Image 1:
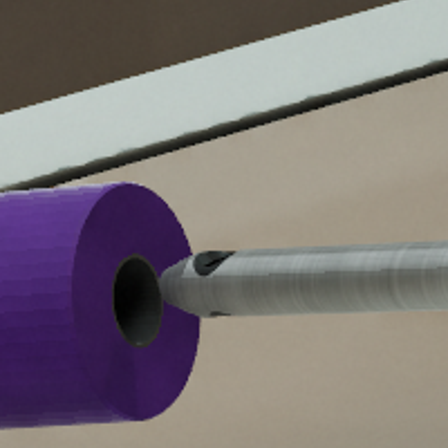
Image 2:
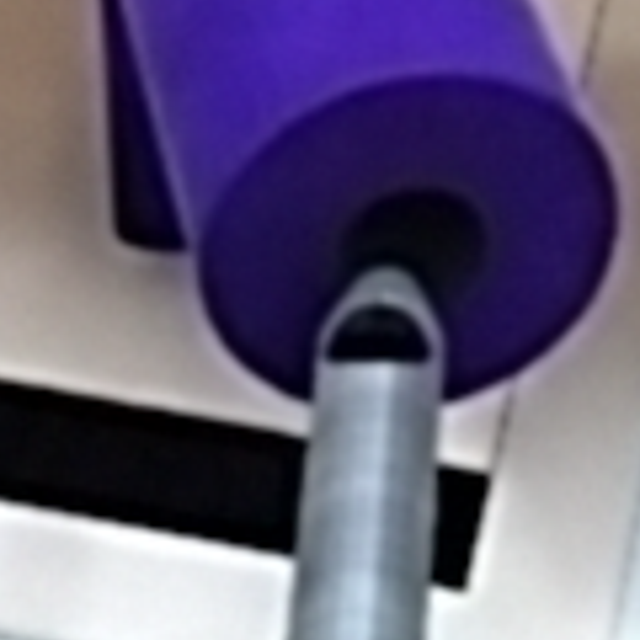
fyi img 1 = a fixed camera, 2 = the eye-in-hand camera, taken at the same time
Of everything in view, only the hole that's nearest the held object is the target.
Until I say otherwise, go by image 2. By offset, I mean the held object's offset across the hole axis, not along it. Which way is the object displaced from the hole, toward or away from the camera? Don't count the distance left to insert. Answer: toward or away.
toward
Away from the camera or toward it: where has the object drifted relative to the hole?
Toward it
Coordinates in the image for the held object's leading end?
[386, 293]
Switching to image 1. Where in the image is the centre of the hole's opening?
[137, 301]
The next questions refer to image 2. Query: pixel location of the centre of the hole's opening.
[413, 251]
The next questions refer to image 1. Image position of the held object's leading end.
[171, 285]
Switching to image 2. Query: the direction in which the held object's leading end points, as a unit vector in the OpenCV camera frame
[0.01, -0.72, 0.69]
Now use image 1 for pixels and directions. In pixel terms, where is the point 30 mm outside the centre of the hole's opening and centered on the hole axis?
[348, 285]
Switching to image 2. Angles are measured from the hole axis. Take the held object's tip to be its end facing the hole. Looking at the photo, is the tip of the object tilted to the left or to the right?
To the right.
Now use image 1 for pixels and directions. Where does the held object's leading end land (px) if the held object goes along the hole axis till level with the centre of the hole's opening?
[118, 289]
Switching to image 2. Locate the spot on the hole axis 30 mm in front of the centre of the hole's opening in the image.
[519, 541]
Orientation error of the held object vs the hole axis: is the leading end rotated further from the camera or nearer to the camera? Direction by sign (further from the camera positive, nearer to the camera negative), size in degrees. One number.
7
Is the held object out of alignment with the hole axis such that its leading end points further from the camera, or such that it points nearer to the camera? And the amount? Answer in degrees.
7° further
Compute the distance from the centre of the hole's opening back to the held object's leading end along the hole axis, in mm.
7.7
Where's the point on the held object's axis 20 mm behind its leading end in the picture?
[370, 482]
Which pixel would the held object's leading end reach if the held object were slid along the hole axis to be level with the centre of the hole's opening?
[362, 225]
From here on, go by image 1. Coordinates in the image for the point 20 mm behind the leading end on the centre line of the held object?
[285, 281]
